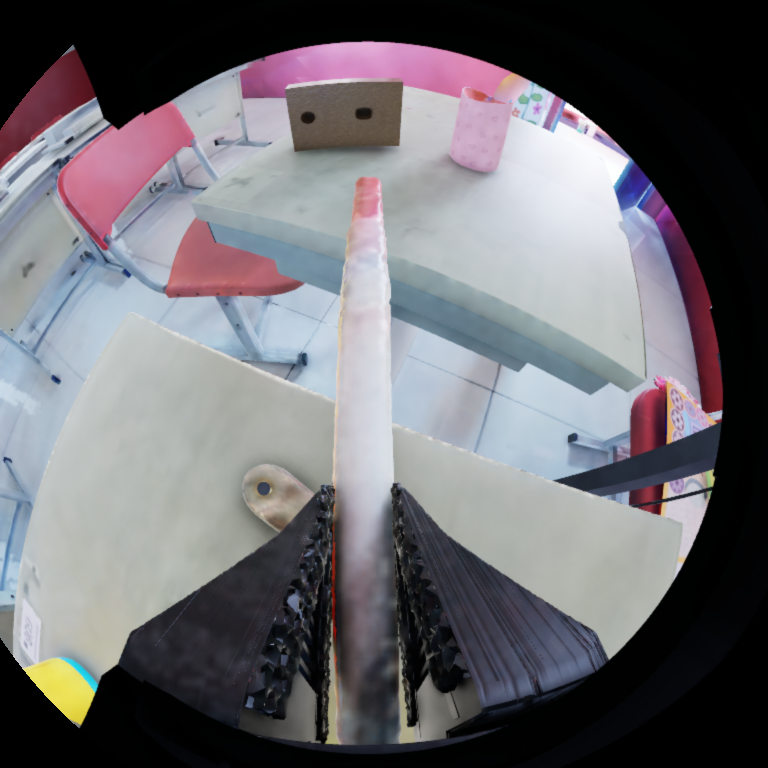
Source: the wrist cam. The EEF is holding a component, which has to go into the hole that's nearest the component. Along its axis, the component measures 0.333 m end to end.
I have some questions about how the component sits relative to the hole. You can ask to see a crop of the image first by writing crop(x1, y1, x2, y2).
crop(290, 60, 520, 290)
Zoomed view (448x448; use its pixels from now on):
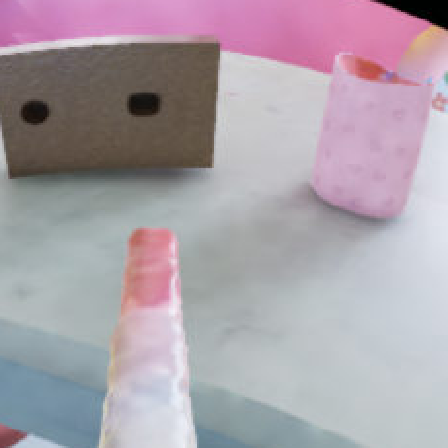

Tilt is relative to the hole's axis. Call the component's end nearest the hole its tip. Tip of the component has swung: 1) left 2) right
2

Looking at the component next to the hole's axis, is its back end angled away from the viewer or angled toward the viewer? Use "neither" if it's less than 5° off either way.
toward

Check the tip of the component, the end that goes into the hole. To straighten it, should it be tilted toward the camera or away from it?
Toward the camera

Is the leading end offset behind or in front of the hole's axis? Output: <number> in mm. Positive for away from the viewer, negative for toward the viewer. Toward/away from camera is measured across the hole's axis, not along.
0.1
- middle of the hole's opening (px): x=143, y=104
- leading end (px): x=152, y=244
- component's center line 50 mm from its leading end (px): x=150, y=306
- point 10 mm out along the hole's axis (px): x=143, y=109
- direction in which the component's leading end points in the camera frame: [-0.02, -0.87, 0.50]
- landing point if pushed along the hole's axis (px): x=143, y=104
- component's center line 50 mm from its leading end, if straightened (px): x=158, y=321
